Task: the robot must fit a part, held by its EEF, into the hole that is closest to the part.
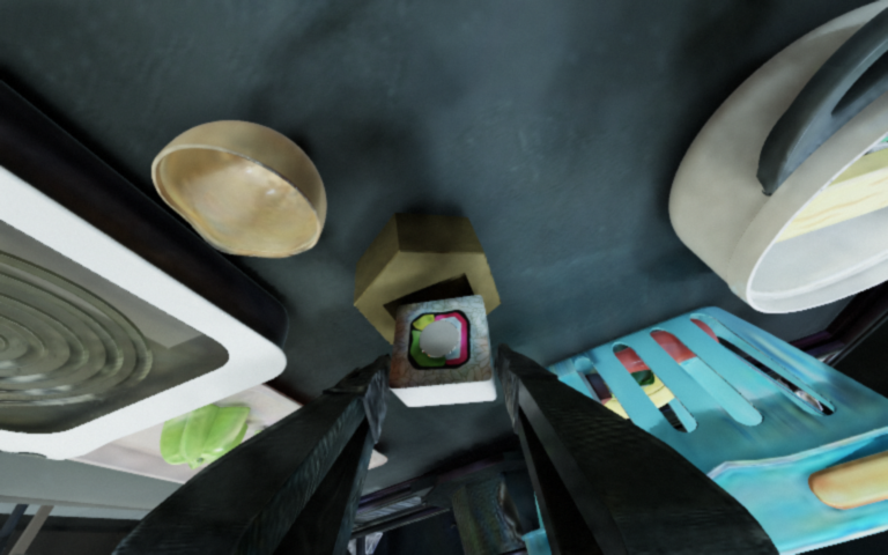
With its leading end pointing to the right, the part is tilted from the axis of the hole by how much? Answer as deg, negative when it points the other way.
11
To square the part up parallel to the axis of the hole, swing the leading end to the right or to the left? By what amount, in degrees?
11° left
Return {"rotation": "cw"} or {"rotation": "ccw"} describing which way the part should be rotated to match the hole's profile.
{"rotation": "ccw"}
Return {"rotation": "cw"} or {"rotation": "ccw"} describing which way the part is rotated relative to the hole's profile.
{"rotation": "cw"}
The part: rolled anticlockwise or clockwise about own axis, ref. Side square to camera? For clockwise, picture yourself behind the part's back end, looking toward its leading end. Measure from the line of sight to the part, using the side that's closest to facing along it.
Anticlockwise
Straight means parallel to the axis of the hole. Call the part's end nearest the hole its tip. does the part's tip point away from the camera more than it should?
no
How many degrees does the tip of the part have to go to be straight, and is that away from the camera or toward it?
5°, away from the camera
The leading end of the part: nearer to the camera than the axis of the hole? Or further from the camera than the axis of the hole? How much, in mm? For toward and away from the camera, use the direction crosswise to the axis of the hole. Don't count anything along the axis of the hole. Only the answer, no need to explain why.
2.9 mm further
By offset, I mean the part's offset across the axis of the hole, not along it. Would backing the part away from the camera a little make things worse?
Yes
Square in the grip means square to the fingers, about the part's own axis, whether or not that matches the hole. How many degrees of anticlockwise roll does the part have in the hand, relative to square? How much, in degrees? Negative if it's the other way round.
8
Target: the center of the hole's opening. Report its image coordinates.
(432, 304)
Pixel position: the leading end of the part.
(444, 313)
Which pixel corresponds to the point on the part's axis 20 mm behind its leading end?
(444, 354)
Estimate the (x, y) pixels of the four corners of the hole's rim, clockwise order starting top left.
(381, 304), (464, 272), (478, 304), (404, 332)
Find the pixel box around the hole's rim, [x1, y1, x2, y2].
[381, 272, 478, 332]
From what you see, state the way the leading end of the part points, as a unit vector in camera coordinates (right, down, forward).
[-0.01, -0.76, 0.65]
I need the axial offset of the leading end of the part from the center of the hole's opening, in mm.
4.1
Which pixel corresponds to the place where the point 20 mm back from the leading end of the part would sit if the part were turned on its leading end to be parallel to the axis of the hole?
(453, 350)
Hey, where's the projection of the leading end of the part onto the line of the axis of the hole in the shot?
(433, 311)
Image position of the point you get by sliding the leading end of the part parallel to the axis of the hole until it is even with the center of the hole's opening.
(442, 306)
